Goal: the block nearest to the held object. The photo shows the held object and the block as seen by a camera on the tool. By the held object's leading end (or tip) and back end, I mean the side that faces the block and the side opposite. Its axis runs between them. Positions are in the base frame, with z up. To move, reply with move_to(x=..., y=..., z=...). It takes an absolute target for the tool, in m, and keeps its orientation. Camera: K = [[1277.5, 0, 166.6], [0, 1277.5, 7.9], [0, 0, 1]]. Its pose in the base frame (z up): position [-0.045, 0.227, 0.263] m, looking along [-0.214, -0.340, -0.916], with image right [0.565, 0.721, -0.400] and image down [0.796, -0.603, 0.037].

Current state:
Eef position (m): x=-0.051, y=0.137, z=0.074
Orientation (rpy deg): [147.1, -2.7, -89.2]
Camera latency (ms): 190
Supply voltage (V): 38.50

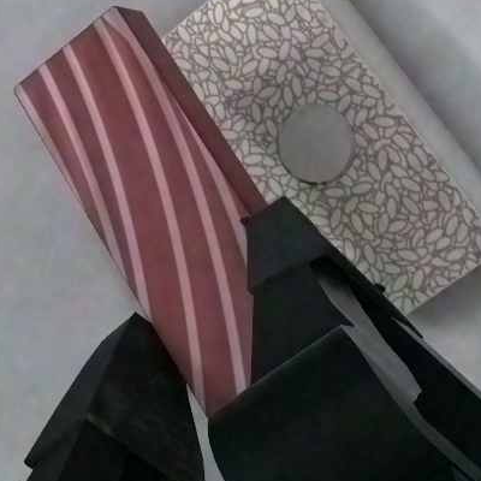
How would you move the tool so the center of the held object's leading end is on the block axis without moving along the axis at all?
move_to(x=-0.054, y=0.148, z=0.074)
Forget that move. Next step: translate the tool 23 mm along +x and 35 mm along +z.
move_to(x=-0.028, y=0.137, z=0.109)
